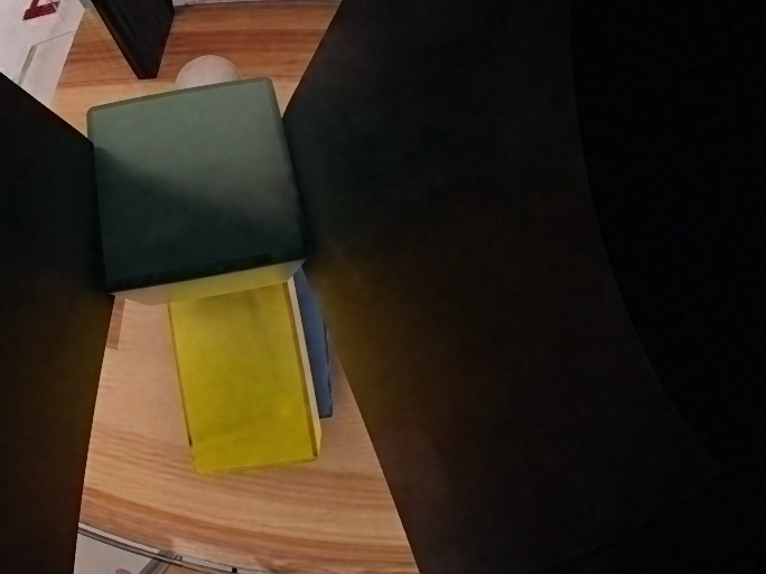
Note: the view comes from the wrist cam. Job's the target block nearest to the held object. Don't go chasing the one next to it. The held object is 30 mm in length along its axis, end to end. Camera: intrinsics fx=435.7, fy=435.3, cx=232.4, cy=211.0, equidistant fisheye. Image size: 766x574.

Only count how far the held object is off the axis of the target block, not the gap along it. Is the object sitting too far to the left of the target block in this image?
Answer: Yes
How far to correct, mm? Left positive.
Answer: -3 mm
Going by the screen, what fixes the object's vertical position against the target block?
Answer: Bring it lower
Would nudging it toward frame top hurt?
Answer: Yes
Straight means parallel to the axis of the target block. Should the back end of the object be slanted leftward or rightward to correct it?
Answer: It should be slanted leftward.
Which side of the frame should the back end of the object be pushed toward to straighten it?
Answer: Left
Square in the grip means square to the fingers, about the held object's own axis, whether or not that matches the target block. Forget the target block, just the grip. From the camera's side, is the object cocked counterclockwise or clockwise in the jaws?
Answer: counterclockwise
